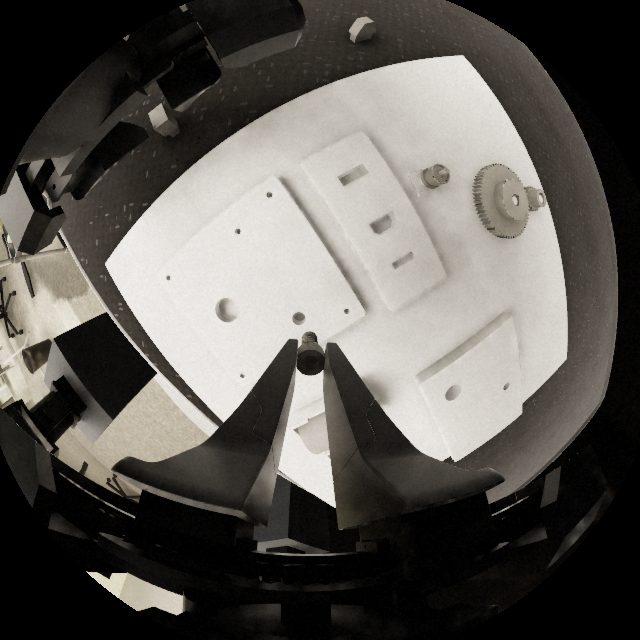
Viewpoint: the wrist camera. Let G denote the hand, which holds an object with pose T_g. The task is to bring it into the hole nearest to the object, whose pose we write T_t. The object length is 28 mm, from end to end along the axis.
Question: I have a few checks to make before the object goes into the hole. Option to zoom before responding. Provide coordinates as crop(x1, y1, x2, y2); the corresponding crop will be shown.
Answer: crop(260, 290, 360, 390)
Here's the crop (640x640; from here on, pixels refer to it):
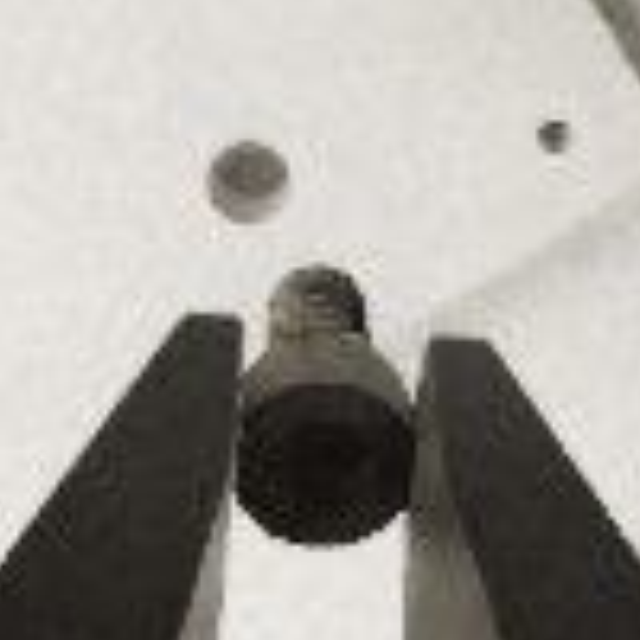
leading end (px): (316,307)
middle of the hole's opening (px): (250,183)
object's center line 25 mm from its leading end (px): (322,445)
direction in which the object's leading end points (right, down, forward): [-0.06, -0.30, 0.95]
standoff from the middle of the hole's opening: 33.3 mm
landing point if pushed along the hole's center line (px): (317,183)
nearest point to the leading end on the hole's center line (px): (232,308)
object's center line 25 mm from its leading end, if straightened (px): (316,450)
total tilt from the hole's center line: 1°
